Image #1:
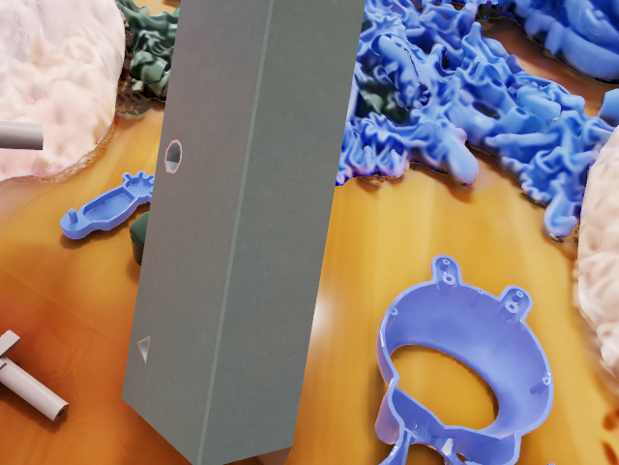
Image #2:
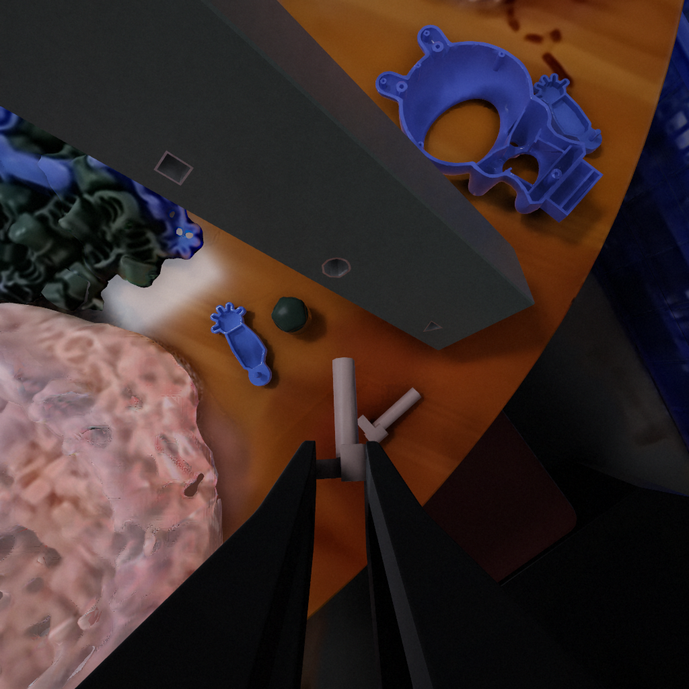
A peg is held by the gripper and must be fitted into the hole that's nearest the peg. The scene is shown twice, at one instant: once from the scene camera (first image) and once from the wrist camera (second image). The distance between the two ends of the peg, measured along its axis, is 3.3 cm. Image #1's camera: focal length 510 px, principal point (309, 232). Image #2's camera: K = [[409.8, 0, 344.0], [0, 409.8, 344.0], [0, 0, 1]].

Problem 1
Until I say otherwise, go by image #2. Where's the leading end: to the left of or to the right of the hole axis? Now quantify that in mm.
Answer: 0 mm
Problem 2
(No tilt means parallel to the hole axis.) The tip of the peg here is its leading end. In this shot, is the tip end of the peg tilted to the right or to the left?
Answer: It's tilted to the right.
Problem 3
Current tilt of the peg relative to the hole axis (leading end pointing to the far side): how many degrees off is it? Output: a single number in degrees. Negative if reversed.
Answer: -12
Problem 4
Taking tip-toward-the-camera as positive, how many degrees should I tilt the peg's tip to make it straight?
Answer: -12 degrees
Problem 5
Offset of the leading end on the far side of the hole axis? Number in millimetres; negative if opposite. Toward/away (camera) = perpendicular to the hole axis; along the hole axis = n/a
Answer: +3
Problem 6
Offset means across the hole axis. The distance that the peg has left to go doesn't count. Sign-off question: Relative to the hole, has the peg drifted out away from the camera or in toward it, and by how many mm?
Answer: Out away from the camera, 3 mm
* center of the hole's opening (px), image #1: (173, 156)
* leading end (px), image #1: (42, 138)
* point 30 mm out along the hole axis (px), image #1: (56, 132)
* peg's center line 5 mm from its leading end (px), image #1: (17, 136)
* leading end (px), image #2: (343, 360)
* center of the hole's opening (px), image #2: (336, 268)
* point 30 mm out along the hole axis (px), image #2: (342, 348)
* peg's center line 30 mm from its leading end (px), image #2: (347, 471)
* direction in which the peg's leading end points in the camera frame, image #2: [-0.04, -0.94, 0.33]
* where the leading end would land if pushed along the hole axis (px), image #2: (336, 273)
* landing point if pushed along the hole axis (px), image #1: (168, 163)
